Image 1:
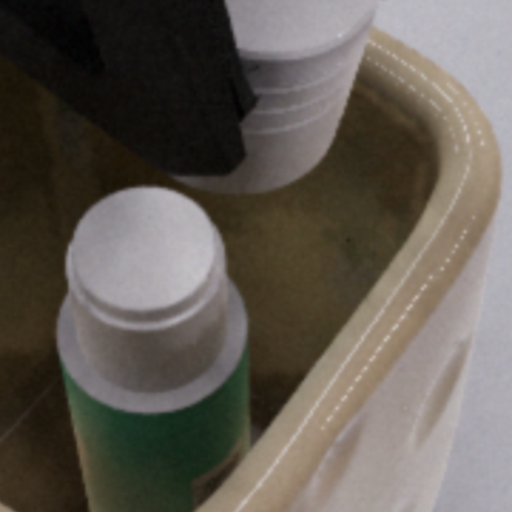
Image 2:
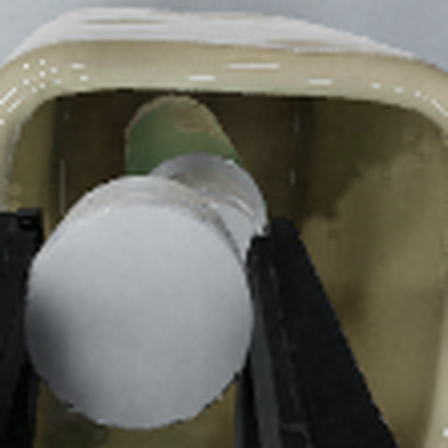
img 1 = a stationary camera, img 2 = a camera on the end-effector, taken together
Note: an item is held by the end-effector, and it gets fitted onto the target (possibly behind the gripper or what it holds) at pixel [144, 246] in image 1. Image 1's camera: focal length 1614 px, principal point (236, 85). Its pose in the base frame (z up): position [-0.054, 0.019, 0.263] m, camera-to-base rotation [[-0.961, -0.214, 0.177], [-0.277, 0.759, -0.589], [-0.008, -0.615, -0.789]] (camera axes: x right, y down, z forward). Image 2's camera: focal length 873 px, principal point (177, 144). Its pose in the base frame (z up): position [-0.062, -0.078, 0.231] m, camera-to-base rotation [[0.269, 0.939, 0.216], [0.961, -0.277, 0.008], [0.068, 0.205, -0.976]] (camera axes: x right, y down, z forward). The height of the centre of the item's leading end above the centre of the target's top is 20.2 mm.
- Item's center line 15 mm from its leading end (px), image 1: (246, 18)
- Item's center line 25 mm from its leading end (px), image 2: (139, 316)
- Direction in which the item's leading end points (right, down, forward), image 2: [-0.02, -0.07, 1.00]
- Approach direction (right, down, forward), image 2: [-0.07, -0.20, 0.98]
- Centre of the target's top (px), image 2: (208, 253)
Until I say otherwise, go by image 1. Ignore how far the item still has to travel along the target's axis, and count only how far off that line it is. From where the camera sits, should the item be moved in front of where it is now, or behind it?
in front
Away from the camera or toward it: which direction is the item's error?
Away from the camera.
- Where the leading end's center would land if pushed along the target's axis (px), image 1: (230, 201)
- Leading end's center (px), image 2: (143, 266)
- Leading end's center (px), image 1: (228, 100)
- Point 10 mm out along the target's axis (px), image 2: (215, 275)
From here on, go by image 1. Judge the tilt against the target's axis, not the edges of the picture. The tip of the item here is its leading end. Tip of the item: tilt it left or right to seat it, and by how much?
Right by 8°
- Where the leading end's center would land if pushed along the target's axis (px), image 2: (139, 223)
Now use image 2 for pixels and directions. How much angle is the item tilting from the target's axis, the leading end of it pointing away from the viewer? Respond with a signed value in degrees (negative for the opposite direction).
+8
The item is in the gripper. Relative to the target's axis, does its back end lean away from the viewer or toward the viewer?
Toward
